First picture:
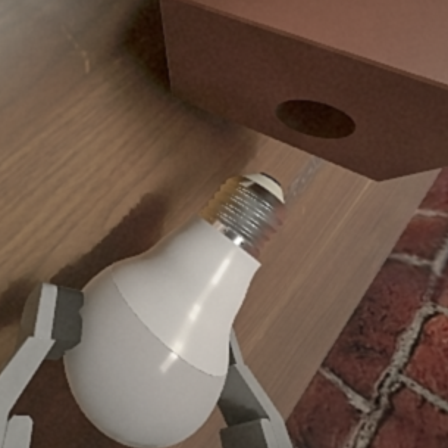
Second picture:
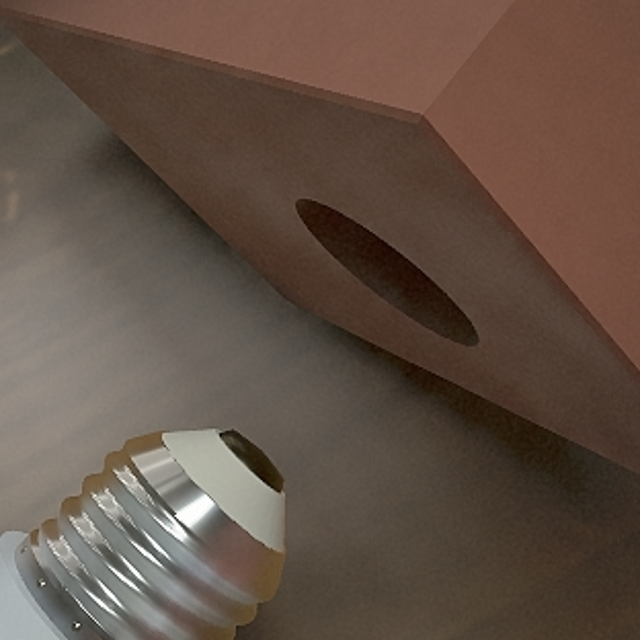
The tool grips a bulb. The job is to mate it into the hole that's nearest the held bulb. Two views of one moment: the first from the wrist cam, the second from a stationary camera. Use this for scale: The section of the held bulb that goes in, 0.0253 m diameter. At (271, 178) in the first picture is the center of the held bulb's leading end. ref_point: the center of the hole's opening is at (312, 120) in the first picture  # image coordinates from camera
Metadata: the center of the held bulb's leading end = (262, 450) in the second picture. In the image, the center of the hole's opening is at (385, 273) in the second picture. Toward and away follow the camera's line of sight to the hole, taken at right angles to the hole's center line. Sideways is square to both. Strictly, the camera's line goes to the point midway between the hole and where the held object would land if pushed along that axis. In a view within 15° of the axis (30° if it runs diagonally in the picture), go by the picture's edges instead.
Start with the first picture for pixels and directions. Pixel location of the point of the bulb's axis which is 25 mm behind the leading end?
(229, 231)
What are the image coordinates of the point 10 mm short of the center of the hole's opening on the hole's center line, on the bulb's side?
(300, 144)
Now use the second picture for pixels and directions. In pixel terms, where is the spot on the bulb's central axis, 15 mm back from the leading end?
(172, 544)
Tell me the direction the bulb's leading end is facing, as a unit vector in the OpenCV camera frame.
[0.69, -0.72, -0.01]
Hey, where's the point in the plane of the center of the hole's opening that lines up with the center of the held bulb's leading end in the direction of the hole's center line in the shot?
(390, 288)
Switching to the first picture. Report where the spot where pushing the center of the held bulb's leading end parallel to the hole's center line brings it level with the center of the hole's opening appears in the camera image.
(298, 120)
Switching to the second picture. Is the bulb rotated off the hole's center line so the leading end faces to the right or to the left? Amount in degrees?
5.4° right
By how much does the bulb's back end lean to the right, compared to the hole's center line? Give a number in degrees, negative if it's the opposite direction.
-5.4
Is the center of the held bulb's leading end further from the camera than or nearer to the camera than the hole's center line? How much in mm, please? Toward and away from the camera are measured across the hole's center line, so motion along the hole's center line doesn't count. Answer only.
5 mm further
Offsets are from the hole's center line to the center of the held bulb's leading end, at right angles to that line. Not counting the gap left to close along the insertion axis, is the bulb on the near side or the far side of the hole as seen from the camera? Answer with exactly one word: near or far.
far
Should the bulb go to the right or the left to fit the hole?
It should go to the left.
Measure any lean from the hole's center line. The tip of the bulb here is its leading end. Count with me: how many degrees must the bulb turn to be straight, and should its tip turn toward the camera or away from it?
9.9 degrees, away from the camera.
